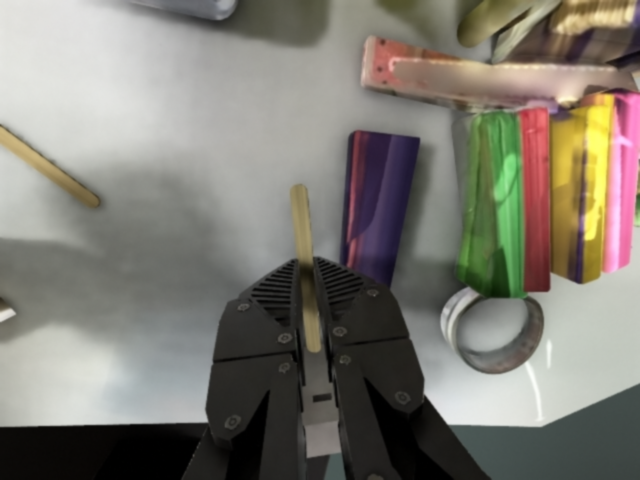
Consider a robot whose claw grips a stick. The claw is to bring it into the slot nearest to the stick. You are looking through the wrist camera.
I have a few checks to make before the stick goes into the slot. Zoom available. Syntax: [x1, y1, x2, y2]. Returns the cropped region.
[240, 290, 390, 440]
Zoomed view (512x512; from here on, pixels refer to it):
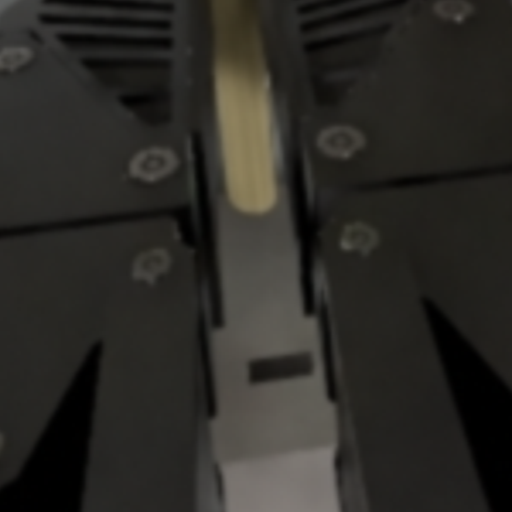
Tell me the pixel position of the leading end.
[254, 210]
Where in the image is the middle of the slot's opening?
[280, 367]
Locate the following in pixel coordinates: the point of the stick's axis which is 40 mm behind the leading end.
[236, 32]
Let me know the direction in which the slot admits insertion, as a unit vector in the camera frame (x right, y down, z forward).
[0.09, 0.95, 0.30]
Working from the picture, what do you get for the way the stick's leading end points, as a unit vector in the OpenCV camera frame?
[0.07, 0.95, 0.31]
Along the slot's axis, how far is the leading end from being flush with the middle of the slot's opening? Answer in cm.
3.14 cm
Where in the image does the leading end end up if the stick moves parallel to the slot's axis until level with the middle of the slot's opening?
[268, 332]
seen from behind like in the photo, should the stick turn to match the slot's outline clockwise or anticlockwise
anticlockwise
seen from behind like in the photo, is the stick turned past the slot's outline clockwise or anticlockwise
clockwise
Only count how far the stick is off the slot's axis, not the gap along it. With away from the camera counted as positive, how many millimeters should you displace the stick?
-8.2 mm
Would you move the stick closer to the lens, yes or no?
Yes
